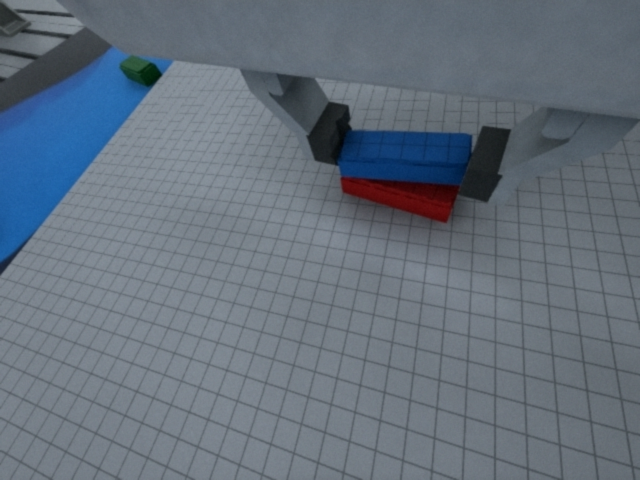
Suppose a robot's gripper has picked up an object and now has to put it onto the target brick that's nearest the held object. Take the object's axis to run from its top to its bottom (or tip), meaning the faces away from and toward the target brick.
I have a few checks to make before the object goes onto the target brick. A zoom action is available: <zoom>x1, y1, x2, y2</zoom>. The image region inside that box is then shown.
<zoom>300, 60, 500, 260</zoom>
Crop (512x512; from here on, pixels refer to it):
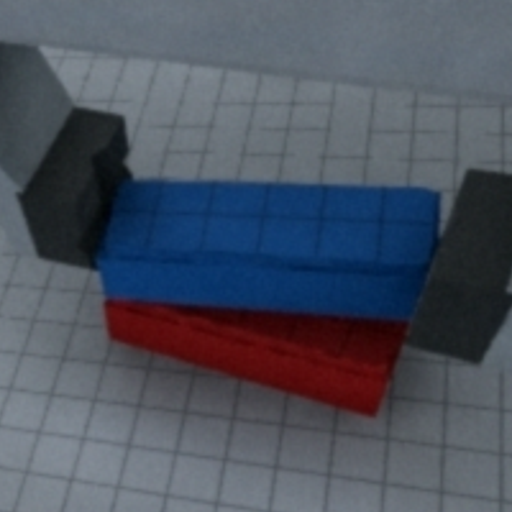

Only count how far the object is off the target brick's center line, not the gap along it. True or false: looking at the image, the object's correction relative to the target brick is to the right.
False

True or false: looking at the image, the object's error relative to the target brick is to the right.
True

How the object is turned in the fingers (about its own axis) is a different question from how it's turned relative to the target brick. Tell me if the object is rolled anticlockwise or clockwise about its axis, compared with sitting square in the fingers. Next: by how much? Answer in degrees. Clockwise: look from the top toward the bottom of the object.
Anticlockwise, 12 degrees

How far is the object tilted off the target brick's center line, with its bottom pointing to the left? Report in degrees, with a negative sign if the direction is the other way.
-1

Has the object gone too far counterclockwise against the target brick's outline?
Yes

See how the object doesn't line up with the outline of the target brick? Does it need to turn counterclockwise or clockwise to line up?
clockwise

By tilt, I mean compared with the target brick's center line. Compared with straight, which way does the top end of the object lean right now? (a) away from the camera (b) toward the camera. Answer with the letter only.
b

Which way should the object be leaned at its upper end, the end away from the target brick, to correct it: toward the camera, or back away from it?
Back away from it

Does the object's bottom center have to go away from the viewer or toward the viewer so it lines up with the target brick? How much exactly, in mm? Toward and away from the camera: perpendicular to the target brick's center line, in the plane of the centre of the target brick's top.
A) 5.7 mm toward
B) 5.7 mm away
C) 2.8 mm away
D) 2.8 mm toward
D
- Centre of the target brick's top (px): (252, 297)
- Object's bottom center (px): (259, 268)
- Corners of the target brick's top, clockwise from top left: (140, 236), (412, 301), (385, 371), (106, 294)
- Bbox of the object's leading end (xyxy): [104, 223, 425, 321]
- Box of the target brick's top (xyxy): [106, 236, 412, 371]
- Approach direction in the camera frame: [0.18, 0.48, 0.86]
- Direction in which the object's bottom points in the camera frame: [0.21, 0.41, 0.89]
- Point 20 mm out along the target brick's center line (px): (260, 201)
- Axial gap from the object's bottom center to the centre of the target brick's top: 3.9 mm
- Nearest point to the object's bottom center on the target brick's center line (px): (253, 281)
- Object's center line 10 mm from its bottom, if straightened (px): (264, 220)
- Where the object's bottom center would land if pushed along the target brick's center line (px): (258, 285)
